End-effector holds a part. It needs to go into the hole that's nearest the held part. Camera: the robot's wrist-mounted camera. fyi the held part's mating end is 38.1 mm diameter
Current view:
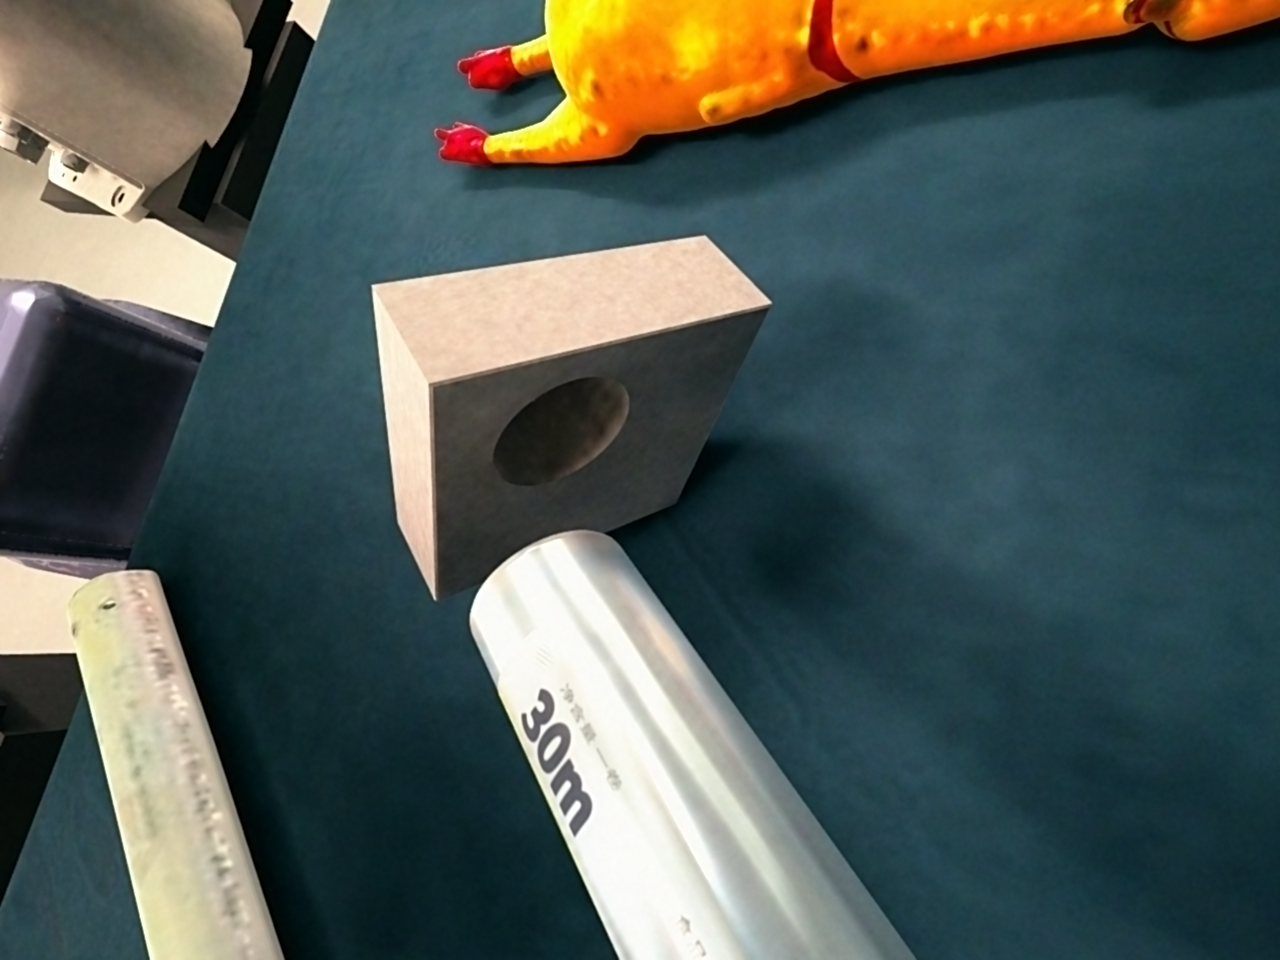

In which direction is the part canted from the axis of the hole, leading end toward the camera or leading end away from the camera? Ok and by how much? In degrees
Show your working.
If it were straight, the part would be seen about 69° from end-on
It's seen about 57° from end-on
Its tail end leans 69 - 57 = 12° toward the camera, so its leading end points away from the camera
Answer: Away, 12 degrees
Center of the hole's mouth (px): (563, 434)
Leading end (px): (546, 586)
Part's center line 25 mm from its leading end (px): (598, 675)
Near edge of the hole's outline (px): (544, 392)
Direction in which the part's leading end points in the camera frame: [-0.51, -0.63, 0.59]
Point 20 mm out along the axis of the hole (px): (603, 493)
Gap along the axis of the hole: 32.0 mm
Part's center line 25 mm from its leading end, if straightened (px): (601, 681)
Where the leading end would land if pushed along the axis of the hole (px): (487, 482)
